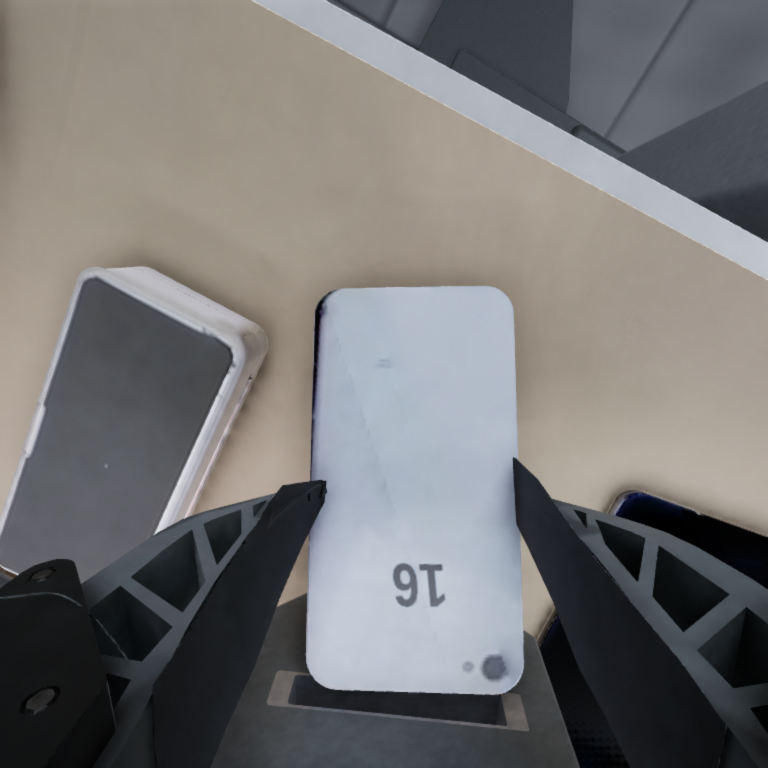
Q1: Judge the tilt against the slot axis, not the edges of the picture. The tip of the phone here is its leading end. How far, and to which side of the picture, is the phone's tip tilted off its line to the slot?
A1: 6° to the right

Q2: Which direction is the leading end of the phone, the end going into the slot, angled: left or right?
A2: right

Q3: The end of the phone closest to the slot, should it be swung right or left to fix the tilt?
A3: It should be swung left.

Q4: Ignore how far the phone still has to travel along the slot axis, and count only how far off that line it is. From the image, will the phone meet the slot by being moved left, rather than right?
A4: Yes

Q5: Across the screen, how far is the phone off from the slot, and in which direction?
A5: 4.1 mm to the right

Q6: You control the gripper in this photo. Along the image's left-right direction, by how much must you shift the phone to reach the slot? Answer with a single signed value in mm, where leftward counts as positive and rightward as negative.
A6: +4.1 mm

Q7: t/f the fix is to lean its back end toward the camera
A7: true

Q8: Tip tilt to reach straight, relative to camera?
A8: 21° away from the camera.

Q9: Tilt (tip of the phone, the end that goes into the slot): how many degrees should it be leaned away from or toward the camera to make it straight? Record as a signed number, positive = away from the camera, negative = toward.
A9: 21°
